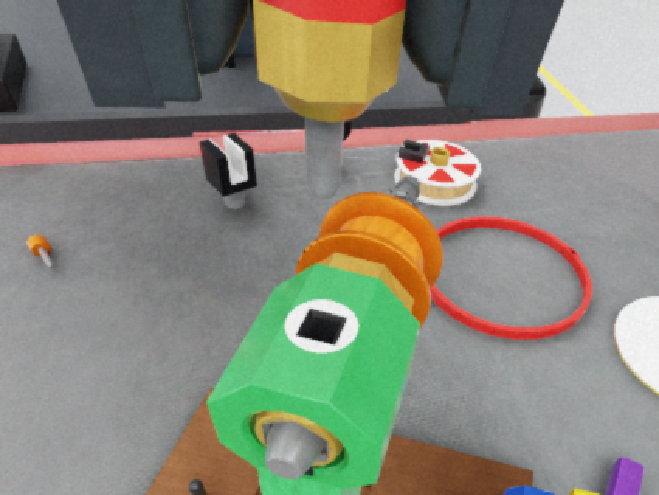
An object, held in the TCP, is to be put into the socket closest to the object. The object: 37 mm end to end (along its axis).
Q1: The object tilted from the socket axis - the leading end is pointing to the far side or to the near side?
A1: Far side
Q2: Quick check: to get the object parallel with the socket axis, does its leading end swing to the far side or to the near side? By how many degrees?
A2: Near side, 2°
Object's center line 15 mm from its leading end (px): [325, 86]
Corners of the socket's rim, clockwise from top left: [310, 308], [345, 317], [333, 343], [297, 333]
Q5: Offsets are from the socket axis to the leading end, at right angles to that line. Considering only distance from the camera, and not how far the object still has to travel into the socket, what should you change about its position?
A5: Move it closer to the camera
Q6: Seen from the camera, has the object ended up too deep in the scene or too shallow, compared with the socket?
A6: Too deep
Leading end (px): [323, 193]
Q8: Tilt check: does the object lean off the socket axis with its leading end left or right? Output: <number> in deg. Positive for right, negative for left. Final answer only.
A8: -1
